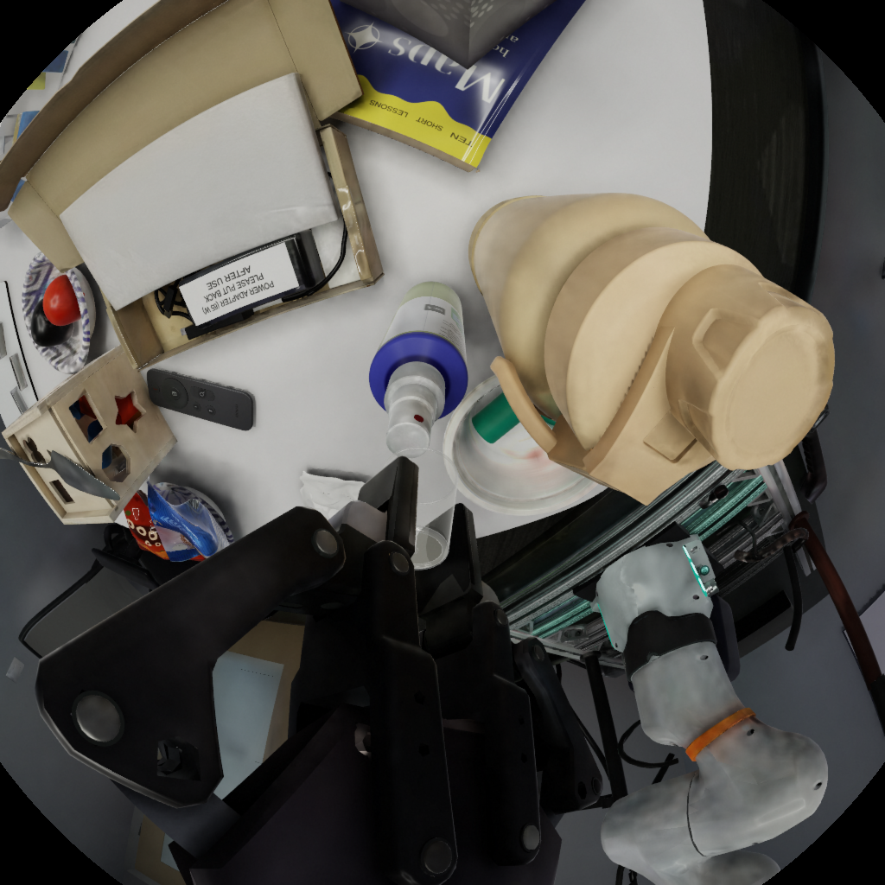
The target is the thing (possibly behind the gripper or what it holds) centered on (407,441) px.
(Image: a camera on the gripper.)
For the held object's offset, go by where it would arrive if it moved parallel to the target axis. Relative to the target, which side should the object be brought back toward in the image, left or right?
Left

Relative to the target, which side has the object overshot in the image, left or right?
Right

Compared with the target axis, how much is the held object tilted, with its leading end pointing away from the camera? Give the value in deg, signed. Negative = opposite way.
-1

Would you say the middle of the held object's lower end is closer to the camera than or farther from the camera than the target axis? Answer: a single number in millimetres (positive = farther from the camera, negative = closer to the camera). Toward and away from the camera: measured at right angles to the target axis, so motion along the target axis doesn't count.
2.0

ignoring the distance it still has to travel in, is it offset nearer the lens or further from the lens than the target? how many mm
further from the lens, 2.0 mm

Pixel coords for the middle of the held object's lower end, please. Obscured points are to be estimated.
(420,476)

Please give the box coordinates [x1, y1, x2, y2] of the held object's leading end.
[382, 446, 458, 503]

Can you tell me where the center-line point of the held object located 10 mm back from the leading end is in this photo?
(418,496)

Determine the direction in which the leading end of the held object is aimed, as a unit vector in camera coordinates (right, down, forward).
[0.02, -0.59, 0.80]

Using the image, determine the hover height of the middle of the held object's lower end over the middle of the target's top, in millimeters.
17.5

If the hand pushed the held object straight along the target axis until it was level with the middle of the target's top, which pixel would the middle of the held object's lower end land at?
(422,447)

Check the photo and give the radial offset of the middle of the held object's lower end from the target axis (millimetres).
6.7
